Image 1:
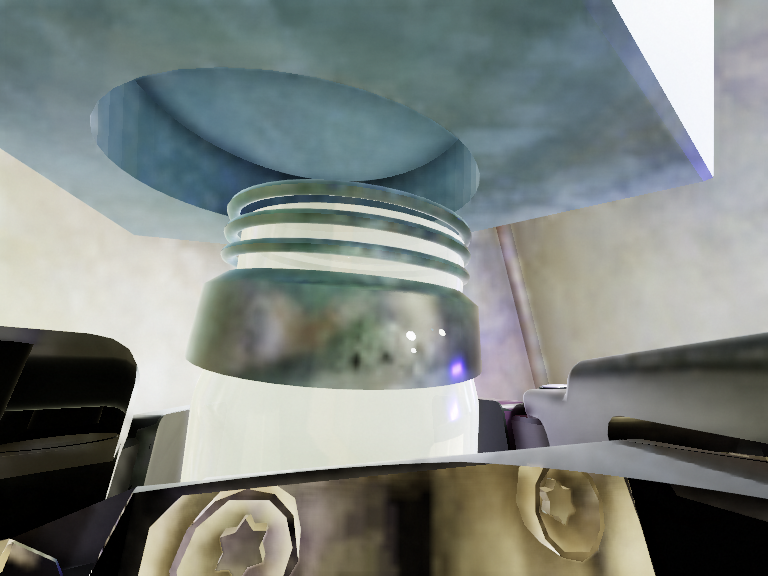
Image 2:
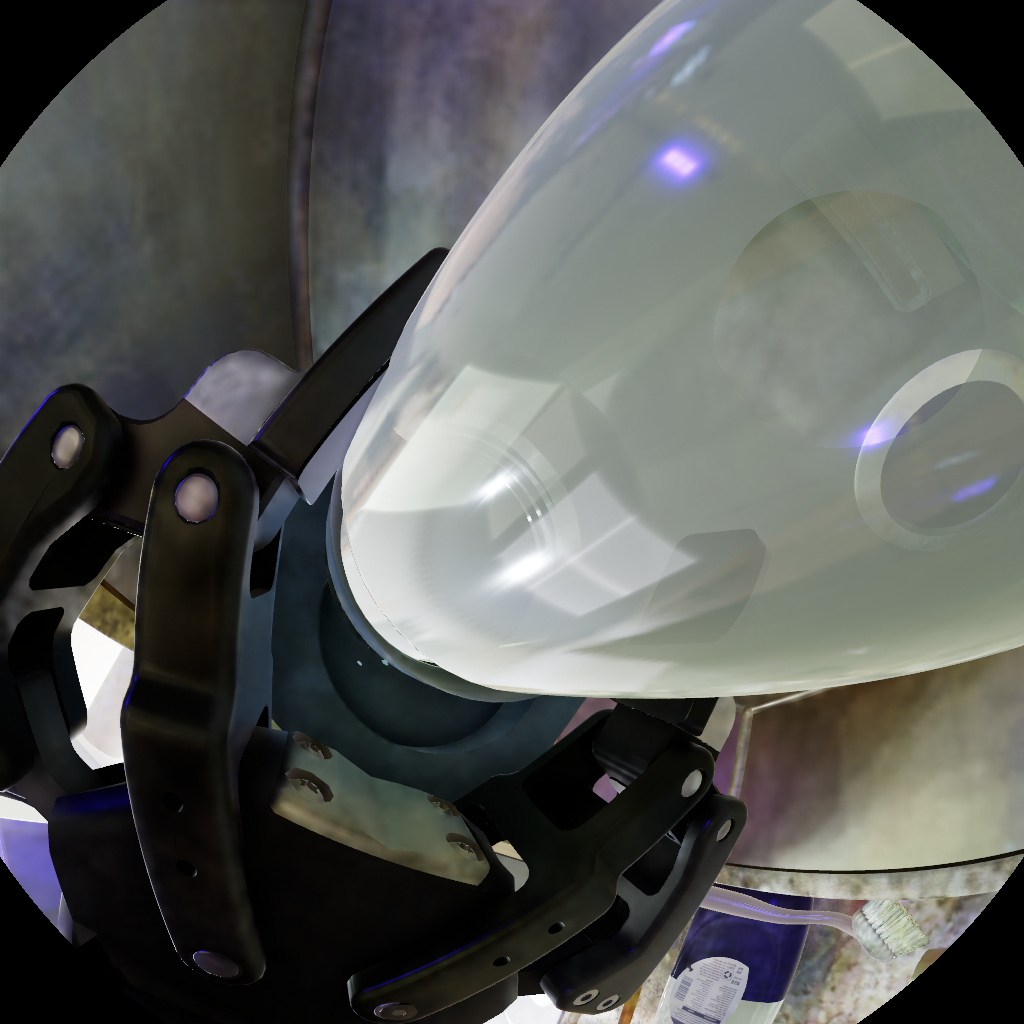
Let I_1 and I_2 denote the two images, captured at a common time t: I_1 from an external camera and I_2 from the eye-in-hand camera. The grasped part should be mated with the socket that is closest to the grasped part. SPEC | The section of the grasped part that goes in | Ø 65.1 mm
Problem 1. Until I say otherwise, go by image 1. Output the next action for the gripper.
Tilt the grasped part's tail end 4° to the right and 4° away from the viewer, pivoting on its leading end. Move the grasped part 9.3 mm to the left and 15.4 mm toward the viewer. Then guide it straight in.
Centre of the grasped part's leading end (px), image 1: (355, 234)
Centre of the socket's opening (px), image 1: (318, 197)
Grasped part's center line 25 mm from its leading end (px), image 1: (347, 323)
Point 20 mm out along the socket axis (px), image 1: (316, 289)
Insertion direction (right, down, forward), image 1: [0.02, -1.00, 0.01]
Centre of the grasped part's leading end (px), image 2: (441, 559)
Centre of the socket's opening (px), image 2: (444, 628)
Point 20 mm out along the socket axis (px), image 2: (477, 614)
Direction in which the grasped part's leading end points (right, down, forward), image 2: [-0.53, 0.30, 0.79]
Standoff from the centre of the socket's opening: 4.2 mm
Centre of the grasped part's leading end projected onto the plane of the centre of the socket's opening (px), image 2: (436, 563)
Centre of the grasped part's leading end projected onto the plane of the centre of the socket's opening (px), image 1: (355, 219)
